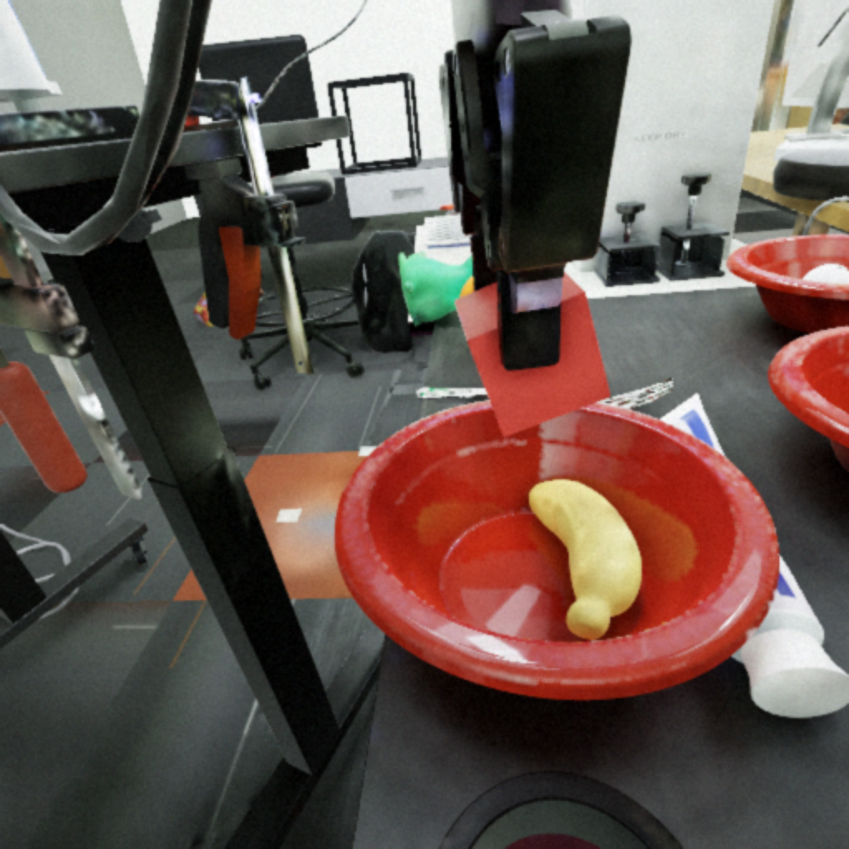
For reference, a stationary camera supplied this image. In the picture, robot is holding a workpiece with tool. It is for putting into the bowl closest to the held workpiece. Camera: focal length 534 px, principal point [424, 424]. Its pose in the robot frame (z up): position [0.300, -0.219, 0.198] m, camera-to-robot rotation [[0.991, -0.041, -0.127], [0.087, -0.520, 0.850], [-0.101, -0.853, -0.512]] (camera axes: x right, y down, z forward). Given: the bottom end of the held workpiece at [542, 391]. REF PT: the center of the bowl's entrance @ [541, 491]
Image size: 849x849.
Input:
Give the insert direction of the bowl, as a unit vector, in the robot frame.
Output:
[0.00, 0.00, -1.00]

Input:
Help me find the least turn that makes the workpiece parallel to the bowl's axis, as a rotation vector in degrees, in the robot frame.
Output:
[-3, 15, 0]

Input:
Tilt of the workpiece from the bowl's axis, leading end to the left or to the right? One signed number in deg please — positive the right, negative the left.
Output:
+14

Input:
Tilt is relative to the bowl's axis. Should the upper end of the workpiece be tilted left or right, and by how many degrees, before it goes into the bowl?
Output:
Right, 14 degrees

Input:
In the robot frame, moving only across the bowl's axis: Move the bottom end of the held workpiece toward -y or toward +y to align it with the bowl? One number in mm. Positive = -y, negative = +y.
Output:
+34.7

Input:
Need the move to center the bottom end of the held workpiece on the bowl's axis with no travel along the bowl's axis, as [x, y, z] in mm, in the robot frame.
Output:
[-3.8, -34.7, 0.0]

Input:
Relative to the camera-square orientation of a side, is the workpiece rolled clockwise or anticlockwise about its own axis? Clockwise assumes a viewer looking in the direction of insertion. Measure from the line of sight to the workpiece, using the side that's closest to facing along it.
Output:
Anticlockwise

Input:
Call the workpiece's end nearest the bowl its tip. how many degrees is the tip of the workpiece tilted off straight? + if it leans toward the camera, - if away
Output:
-4°

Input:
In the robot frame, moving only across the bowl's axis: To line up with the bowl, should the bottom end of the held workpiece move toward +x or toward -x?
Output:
-x

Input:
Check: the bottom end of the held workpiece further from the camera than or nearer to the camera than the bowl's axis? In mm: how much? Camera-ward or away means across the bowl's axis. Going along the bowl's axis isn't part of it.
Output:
35.0 mm further
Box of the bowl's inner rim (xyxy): [369, 405, 737, 640]
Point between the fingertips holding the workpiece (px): [512, 343]
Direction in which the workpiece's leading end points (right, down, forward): [0.35, 0.79, 0.50]

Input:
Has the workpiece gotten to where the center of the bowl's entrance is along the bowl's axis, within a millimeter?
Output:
No
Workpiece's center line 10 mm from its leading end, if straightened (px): [543, 371]
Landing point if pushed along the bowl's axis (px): [542, 445]
